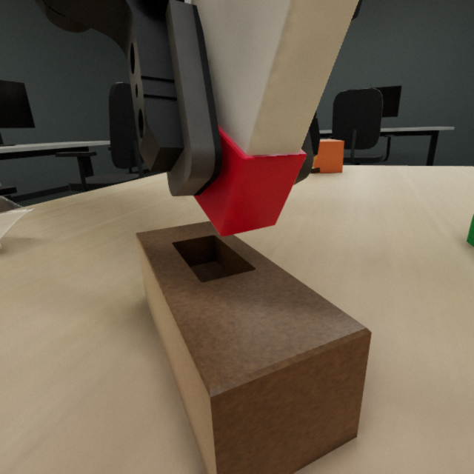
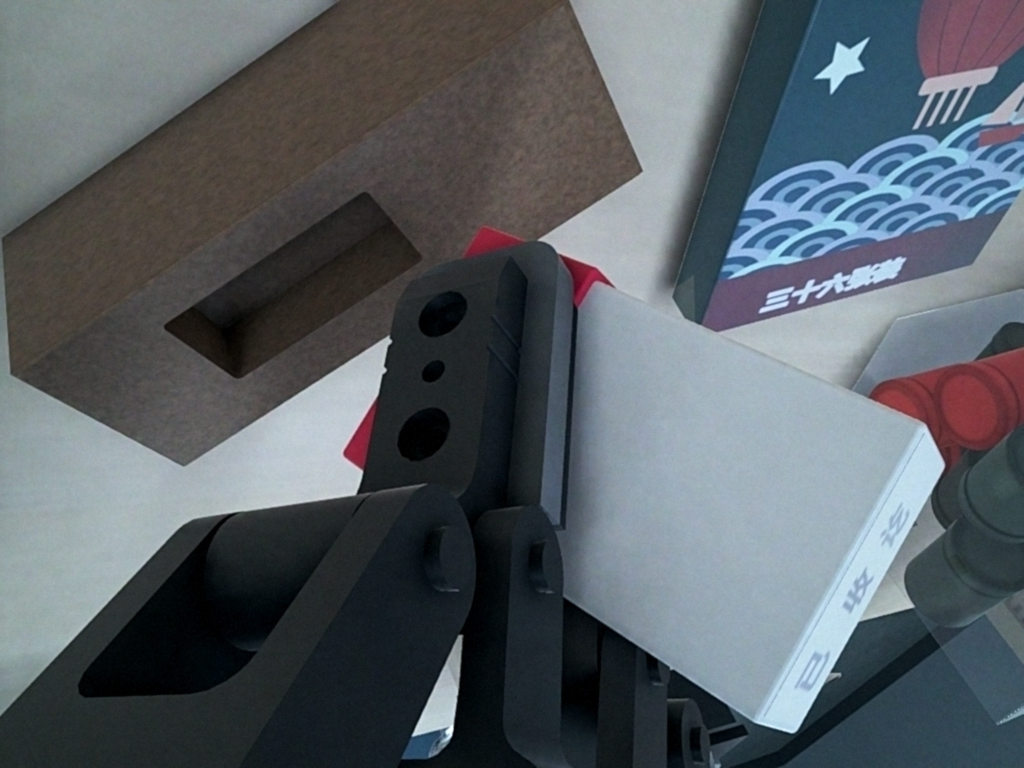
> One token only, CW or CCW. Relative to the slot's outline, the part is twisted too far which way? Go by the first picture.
CCW
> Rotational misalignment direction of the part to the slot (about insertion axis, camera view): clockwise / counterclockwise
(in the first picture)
counterclockwise
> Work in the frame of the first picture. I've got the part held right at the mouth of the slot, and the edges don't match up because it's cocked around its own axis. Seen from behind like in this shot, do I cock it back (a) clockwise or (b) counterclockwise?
a
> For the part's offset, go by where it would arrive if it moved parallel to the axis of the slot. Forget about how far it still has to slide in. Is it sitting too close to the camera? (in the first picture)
Yes
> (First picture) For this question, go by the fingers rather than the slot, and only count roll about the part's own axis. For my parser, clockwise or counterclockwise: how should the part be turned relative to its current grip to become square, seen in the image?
clockwise
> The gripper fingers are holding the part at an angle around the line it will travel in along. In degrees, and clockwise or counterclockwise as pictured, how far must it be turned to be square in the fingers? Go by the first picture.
9 degrees, clockwise
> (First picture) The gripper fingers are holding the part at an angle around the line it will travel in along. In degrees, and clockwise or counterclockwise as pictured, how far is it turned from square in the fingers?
9 degrees, counterclockwise
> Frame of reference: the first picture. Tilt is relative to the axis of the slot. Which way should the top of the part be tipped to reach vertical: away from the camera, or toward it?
away
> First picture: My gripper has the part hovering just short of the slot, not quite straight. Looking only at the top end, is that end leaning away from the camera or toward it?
Toward the camera.
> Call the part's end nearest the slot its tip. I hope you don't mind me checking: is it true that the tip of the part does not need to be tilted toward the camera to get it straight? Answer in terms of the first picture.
No
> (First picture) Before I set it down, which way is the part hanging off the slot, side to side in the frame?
Right
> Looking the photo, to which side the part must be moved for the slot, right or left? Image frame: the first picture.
Left
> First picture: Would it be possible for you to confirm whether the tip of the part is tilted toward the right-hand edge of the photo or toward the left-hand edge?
It is tilted toward the left-hand edge.
